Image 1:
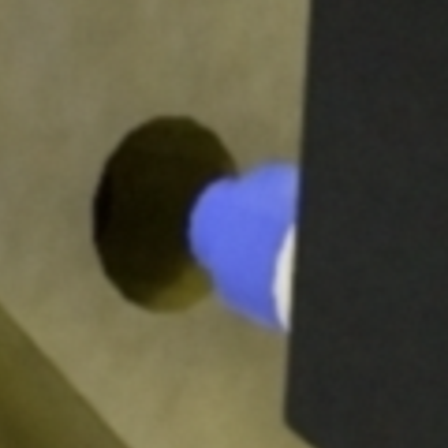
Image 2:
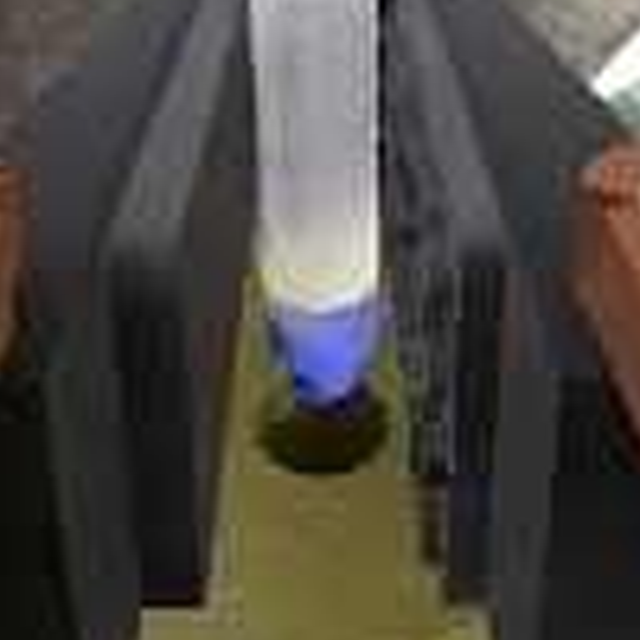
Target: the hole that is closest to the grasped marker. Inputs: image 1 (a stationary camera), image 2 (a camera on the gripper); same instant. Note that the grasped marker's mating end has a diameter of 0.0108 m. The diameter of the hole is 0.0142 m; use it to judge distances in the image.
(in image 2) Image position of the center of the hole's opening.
(321, 423)
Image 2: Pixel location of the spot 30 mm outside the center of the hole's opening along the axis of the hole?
(321, 215)
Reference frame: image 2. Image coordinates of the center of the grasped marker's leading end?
(321, 378)
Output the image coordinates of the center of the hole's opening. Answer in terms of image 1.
(170, 216)
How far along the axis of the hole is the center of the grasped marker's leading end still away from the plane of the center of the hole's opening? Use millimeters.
7.4 mm
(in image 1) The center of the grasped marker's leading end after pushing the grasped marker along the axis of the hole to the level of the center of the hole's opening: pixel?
(170, 216)
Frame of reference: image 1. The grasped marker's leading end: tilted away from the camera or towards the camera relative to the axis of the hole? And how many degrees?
3° towards
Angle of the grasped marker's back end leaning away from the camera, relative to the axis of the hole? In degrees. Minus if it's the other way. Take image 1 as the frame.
3
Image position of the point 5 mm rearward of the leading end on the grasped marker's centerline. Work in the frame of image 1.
(264, 240)
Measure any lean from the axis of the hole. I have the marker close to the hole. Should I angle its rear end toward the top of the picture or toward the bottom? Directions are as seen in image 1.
Top
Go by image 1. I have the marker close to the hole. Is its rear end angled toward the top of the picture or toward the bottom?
Bottom
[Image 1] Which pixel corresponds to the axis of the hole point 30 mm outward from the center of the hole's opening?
(421, 256)
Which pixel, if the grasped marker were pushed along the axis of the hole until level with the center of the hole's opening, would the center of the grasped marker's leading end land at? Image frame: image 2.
(321, 423)
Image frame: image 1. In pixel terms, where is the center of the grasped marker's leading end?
(224, 224)
